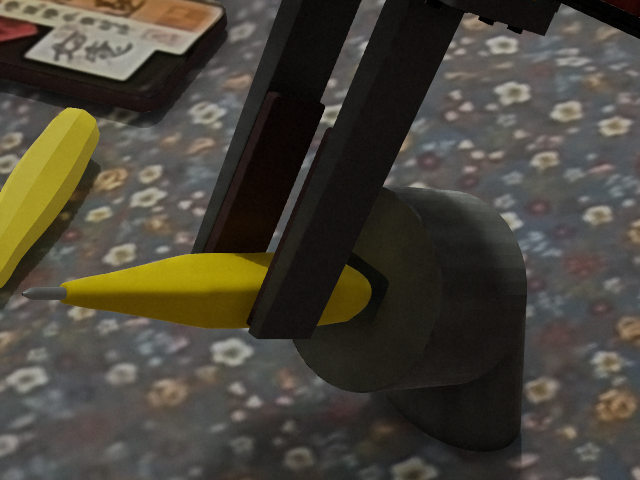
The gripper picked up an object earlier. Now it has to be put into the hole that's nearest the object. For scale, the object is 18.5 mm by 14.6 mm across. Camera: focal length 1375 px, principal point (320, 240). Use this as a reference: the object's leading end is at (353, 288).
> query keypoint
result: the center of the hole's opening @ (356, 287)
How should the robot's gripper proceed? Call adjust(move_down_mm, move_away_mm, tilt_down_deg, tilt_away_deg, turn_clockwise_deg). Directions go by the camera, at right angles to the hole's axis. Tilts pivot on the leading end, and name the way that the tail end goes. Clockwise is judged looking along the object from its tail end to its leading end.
adjust(-0.2, 0.1, -1, 0, -2)

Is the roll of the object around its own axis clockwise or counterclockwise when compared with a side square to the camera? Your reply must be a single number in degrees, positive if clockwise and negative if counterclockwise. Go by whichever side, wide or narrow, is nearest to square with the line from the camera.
33

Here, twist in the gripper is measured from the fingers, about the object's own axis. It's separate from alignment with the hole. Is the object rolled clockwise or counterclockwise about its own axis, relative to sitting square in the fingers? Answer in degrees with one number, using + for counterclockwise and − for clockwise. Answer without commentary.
-4

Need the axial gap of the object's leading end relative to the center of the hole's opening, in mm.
1.3

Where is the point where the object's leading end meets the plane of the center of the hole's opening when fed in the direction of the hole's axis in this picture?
(356, 288)

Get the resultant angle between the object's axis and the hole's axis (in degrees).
1
